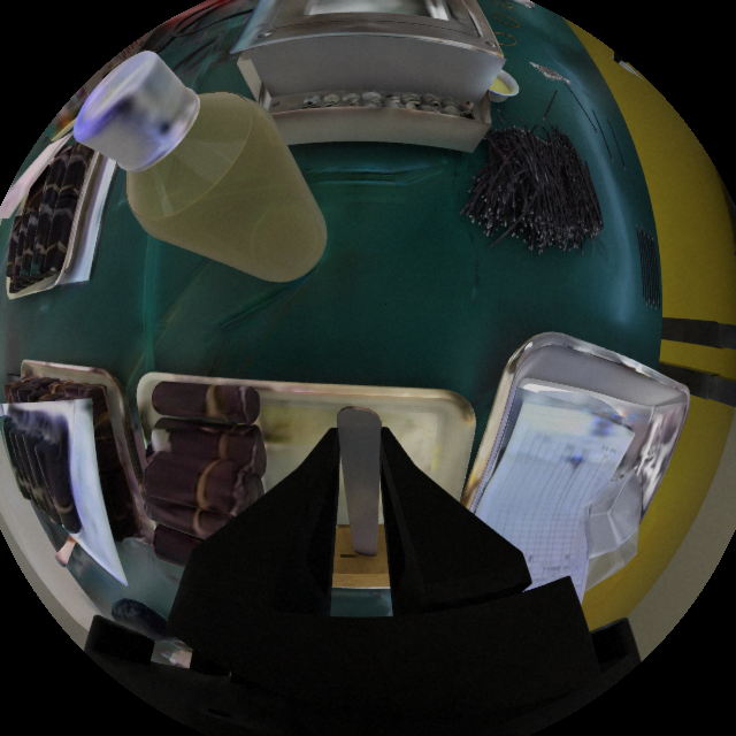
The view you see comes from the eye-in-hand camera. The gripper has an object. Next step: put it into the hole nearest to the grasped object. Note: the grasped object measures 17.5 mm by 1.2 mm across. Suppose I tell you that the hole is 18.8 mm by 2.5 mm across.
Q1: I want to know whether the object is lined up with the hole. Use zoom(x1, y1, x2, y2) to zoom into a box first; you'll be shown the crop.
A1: zoom(320, 470, 440, 590)
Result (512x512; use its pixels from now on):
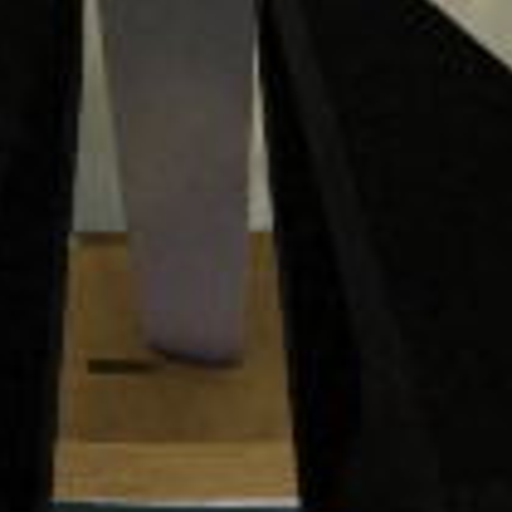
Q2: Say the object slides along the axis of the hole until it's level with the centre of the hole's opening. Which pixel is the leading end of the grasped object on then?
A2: (194, 366)
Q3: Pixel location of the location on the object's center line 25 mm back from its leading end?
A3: (191, 313)
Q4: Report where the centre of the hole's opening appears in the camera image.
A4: (139, 367)
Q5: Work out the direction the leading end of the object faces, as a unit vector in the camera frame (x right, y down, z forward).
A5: [0.01, 0.86, 0.52]
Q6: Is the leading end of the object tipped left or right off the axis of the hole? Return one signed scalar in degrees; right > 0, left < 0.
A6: 0
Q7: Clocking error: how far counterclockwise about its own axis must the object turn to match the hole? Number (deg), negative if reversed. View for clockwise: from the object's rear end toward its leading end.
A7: 12
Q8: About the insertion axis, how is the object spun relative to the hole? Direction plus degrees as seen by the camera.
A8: CW 12°
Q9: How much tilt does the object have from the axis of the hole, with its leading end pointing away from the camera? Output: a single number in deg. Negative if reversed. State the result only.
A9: 6
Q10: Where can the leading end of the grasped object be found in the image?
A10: (193, 363)
